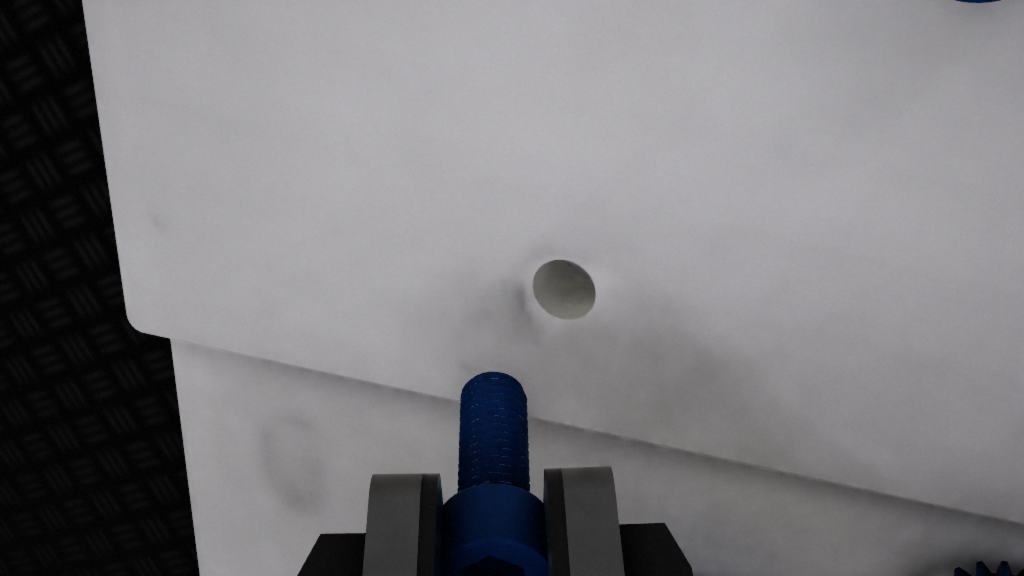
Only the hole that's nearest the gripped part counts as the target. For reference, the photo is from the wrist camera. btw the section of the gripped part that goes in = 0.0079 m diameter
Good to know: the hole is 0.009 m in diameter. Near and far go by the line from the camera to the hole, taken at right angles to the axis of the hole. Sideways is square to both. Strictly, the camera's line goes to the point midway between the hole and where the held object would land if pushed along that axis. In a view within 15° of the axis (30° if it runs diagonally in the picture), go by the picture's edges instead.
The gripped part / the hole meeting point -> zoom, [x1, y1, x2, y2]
[230, 156, 650, 576]
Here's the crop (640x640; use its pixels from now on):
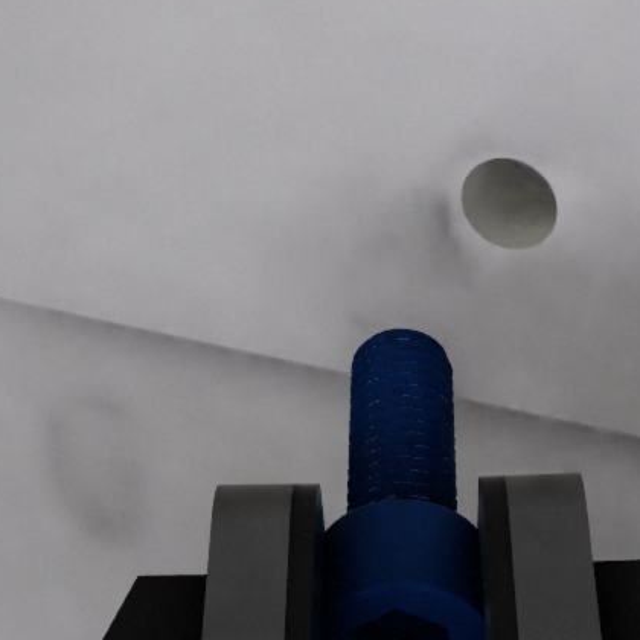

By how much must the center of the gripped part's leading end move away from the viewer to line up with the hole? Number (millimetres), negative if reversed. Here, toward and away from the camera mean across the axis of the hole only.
-1.3

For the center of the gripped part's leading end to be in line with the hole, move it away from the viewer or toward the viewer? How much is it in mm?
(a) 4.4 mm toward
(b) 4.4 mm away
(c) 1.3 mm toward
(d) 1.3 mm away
c

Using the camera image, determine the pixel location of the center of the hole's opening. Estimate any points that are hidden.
(508, 205)

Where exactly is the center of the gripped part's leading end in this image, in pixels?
(401, 366)

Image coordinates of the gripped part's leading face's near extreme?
(426, 333)

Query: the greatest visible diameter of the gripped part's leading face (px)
101 px

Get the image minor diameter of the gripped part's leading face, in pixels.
75 px

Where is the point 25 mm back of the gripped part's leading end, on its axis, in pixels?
(402, 615)

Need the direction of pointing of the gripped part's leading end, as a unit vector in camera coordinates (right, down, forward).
[-0.01, -0.60, 0.80]

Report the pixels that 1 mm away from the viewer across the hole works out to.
9.4

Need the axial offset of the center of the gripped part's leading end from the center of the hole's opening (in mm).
27.2 mm

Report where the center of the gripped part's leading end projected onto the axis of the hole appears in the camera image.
(399, 348)

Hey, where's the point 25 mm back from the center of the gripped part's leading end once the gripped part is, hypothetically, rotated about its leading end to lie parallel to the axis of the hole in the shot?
(266, 548)

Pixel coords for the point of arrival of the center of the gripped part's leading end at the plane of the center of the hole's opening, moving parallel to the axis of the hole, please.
(509, 221)
